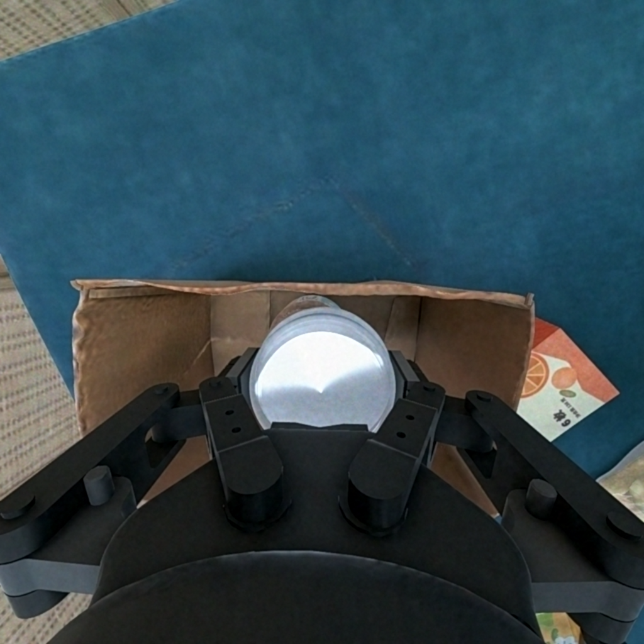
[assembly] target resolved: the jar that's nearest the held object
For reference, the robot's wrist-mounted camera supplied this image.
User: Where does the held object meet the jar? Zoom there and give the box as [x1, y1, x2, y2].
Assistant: [220, 280, 420, 480]
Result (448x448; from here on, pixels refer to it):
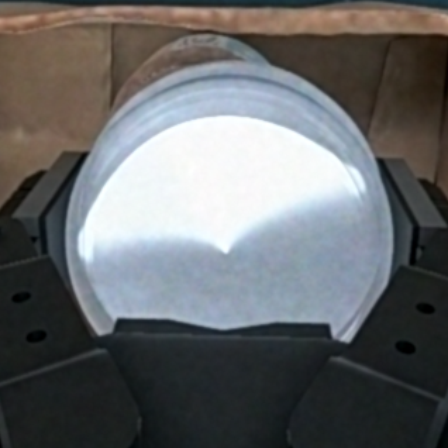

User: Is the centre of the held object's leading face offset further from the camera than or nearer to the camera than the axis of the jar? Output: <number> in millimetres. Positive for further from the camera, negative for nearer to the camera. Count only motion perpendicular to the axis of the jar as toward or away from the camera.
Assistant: -8

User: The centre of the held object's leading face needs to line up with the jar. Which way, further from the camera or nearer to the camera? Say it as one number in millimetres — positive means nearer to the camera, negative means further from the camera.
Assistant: -8

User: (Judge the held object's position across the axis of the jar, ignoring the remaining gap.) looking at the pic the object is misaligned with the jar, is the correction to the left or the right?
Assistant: to the left

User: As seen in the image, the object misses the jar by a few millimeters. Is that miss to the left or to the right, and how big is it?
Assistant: To the right, 13 mm

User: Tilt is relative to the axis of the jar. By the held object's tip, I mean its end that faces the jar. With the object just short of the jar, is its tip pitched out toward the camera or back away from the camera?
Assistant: Back away from the camera
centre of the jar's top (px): (196, 152)
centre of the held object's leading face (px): (232, 200)
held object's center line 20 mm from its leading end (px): (229, 225)
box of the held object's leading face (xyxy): [92, 60, 373, 335]
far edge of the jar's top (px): (181, 233)
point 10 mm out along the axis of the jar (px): (193, 161)
